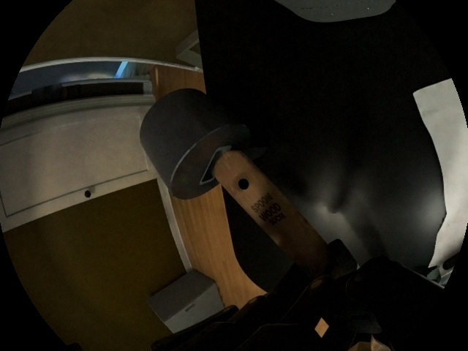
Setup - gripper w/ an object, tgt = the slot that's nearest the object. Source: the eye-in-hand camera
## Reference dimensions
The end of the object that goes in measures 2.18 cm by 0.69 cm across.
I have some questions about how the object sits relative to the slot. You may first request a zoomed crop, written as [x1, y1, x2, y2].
[150, 90, 340, 280]
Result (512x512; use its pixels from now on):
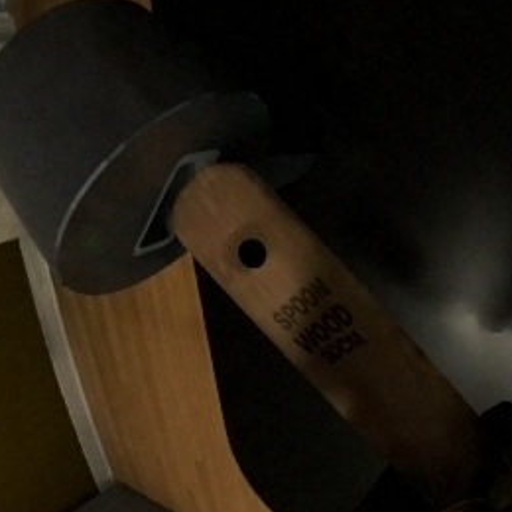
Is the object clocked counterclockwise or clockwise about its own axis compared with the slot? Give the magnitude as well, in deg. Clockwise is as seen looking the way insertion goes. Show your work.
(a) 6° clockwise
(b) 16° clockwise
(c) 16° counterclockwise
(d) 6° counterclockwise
Across its leading end, its midline runs from [174, 203] to [211, 158]
Matched to the slot, that would run from [179, 202] to [207, 159]
So it's rolled about 16° clockwise
Final answer: b
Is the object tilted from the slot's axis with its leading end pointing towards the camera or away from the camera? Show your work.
If it were straight, the object would be seen about 64° from end-on
It's seen about 70° from end-on
Its rear end leans 70 - 64 = 6° away from the camera, so its leading end points towards the camera
Final answer: Towards
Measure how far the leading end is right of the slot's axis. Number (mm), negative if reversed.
+6.6
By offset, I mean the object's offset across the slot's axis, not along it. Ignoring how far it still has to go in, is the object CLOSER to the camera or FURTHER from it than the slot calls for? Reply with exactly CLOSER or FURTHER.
CLOSER
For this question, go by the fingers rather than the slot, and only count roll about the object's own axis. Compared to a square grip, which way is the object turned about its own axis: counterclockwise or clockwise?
Clockwise
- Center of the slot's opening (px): [174, 205]
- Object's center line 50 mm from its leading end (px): [352, 353]
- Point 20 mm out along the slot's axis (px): [232, 268]
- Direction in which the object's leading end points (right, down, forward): [-0.66, -0.72, 0.21]
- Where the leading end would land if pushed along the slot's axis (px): [190, 179]
